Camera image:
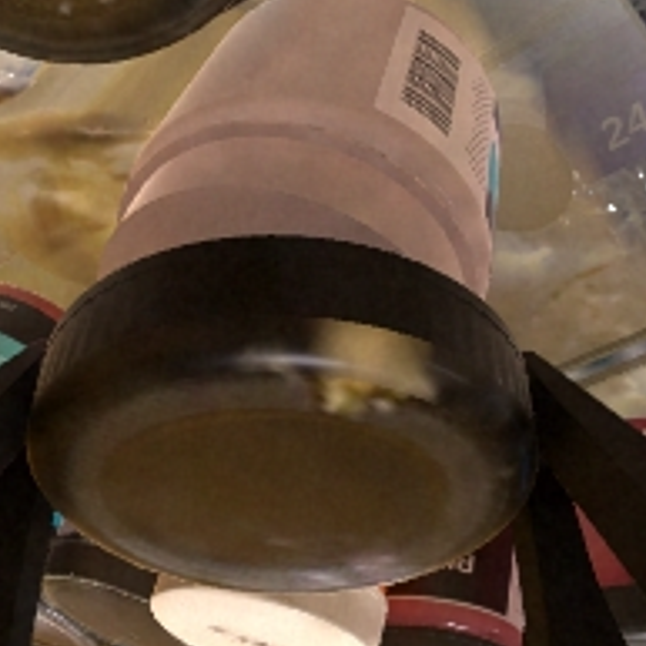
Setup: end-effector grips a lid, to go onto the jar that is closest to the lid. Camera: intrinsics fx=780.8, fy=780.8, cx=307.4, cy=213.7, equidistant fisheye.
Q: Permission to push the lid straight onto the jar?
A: Not yet. Swing the lid's back end 13° left, pivoting on its leading end. Move the lid 6 mm left and 7 mm away from the camera. Then push it straight on.
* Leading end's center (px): [283, 415]
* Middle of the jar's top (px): [269, 337]
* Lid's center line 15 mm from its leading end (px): [280, 508]
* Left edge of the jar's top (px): [96, 274]
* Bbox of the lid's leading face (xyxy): [45, 235, 526, 524]
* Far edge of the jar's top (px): [238, 434]
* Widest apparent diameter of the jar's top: 371 px
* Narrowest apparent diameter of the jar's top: 243 px
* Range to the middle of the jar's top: 12.8 cm
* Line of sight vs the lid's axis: 55°
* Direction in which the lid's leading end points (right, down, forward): [0.01, -0.65, 0.76]
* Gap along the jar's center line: 18 mm
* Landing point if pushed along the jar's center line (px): [313, 324]
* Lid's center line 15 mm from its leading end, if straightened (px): [254, 503]
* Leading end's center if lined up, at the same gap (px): [236, 426]
